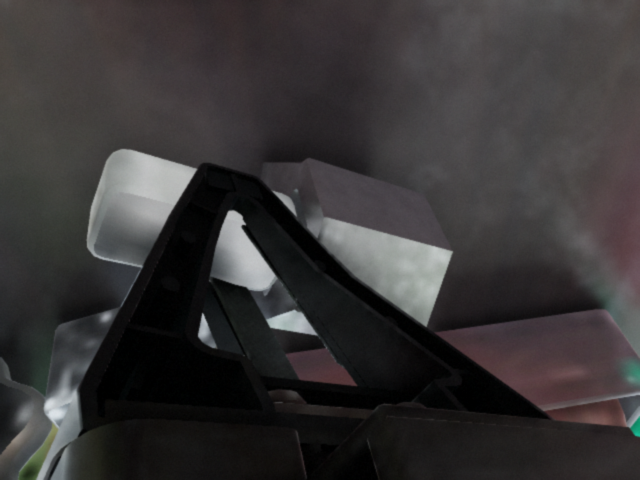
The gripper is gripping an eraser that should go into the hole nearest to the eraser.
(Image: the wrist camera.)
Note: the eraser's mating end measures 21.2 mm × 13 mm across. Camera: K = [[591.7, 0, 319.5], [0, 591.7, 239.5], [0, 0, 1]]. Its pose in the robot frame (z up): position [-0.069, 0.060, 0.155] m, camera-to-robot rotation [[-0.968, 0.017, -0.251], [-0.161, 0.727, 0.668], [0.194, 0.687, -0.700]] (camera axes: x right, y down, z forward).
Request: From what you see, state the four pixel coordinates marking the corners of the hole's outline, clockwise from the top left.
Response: (296, 185), (308, 229), (264, 299), (256, 253)
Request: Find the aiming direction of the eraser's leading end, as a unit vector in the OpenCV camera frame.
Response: [0.87, 0.22, 0.45]
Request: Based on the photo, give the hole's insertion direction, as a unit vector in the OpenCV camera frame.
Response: [0.87, 0.22, 0.45]
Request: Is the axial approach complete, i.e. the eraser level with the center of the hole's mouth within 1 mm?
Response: yes
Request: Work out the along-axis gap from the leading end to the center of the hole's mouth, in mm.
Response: 0.6
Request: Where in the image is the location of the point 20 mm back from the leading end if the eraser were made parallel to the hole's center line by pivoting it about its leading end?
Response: (202, 227)
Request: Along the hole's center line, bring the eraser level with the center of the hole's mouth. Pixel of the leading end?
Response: (286, 247)
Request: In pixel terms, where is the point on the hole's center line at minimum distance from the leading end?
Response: (278, 242)
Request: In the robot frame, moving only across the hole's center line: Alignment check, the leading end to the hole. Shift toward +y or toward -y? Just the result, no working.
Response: +y
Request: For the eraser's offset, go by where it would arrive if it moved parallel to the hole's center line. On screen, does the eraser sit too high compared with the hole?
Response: No
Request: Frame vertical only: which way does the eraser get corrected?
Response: Toward the top
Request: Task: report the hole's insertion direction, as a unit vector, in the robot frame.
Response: [-0.95, 0.32, 0.00]
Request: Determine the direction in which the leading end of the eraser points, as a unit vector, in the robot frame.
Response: [-0.95, 0.32, 0.01]
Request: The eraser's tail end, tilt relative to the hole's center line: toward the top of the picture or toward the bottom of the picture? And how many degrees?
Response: 0 deg
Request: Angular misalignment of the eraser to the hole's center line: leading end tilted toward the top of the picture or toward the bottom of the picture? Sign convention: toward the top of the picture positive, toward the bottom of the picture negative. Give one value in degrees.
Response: 0
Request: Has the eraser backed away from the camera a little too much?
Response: No
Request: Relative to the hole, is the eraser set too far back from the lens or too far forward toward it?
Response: Too far forward toward the lens, 4.0 mm.
